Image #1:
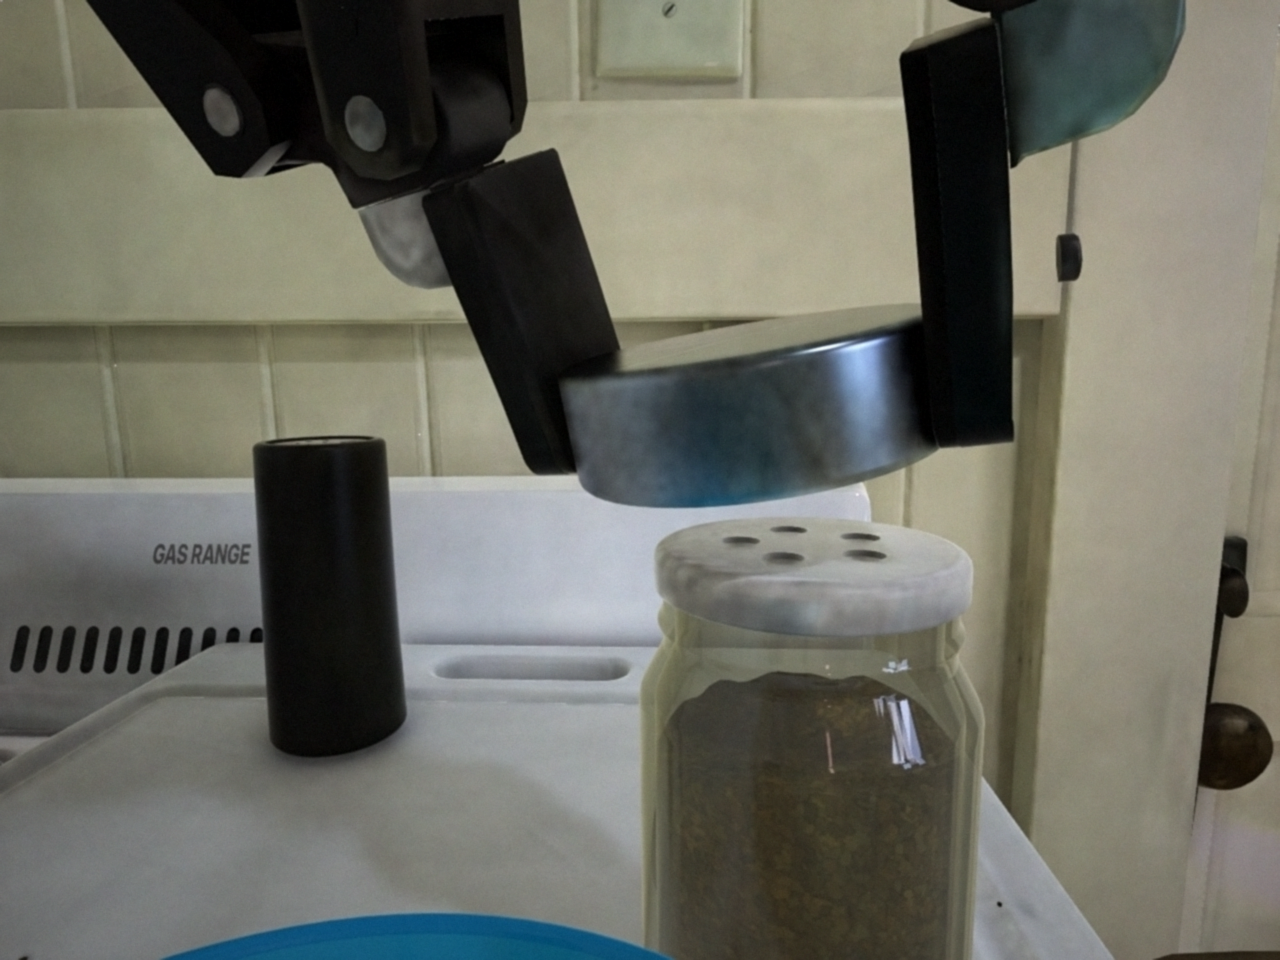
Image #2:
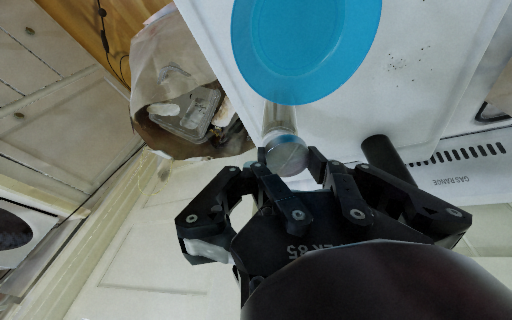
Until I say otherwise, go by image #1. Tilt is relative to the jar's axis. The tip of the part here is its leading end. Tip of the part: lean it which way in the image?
Left

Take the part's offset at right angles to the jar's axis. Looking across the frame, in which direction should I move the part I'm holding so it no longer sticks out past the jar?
To the right.

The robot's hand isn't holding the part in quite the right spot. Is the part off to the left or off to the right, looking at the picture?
It's off to the left.

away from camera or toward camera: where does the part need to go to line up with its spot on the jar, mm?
away from camera, 1.9 mm

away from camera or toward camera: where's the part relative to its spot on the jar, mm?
toward camera, 1.9 mm

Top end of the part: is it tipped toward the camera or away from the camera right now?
toward

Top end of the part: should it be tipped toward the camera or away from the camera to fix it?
away
